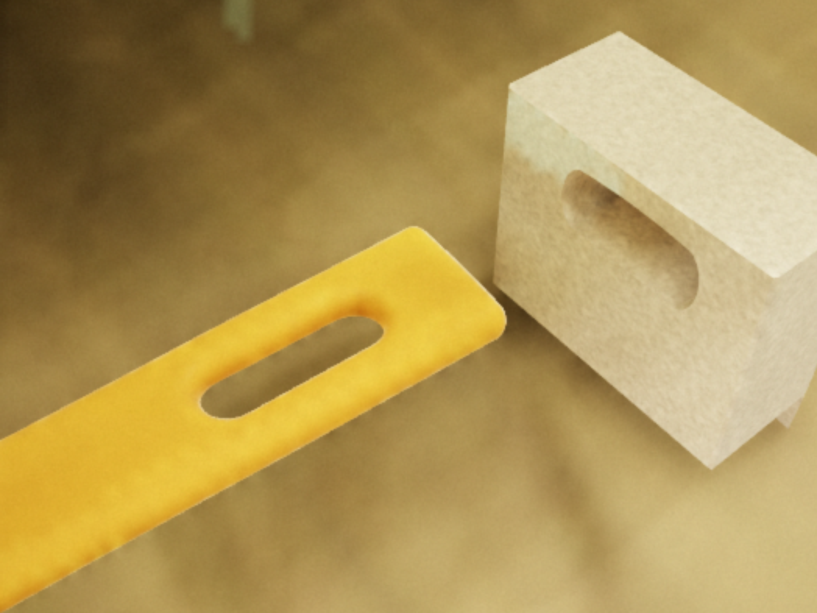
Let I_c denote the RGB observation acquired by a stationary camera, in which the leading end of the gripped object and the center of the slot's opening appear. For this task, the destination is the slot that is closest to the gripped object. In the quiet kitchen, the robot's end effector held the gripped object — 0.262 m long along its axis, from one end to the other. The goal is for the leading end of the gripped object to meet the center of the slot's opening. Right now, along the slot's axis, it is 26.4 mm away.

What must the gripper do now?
Tilt the gripped object's tail end 2° down in the image and 3° toward the camera, pivoting on its leading end. Move the gripped object 8 mm down in the image. Then slide it straight in.
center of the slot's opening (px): (627, 237)
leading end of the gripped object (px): (463, 273)
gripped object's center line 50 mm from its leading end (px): (132, 447)
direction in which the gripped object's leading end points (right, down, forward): [0.79, -0.42, 0.45]
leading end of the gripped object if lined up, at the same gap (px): (497, 317)
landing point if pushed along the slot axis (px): (595, 197)
